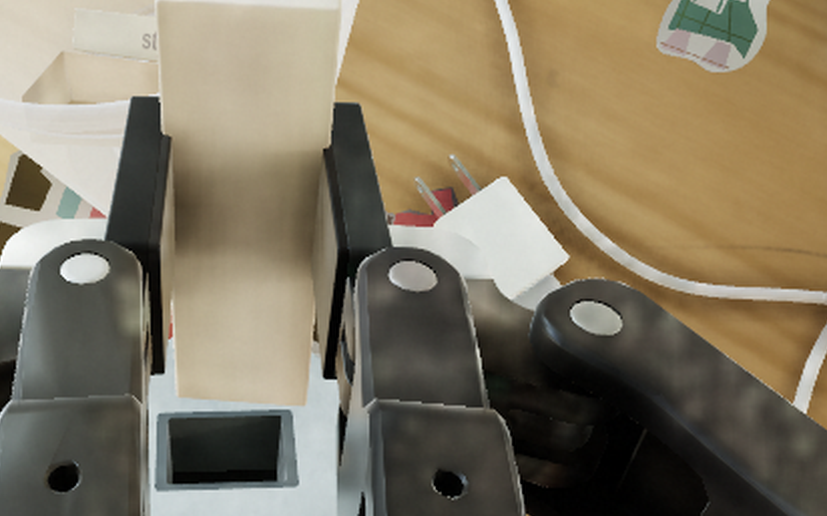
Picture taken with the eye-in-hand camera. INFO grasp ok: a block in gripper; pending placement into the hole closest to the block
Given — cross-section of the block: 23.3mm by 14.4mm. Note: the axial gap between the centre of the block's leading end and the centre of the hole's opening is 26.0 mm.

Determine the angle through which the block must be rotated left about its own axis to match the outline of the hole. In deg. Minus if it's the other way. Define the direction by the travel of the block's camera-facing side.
-7

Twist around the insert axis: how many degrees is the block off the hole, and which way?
7°, clockwise

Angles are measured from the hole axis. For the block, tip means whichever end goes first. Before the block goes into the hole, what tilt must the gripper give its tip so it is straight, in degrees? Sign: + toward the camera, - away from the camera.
-7°

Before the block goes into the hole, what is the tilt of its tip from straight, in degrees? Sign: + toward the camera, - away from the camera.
+7°

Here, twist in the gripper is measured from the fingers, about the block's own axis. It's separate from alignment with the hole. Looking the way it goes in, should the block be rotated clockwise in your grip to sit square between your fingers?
No

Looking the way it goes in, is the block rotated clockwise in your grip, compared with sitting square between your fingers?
Yes
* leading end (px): [244, 373]
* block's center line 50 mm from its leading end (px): [248, 144]
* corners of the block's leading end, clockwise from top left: [186, 341], [308, 349], [306, 408], [175, 399]
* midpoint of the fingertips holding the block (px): [243, 157]
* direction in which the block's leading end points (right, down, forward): [-0.02, 0.77, 0.63]
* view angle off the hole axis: 30 deg
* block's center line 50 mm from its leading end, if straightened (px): [251, 170]
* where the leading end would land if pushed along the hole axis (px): [241, 446]
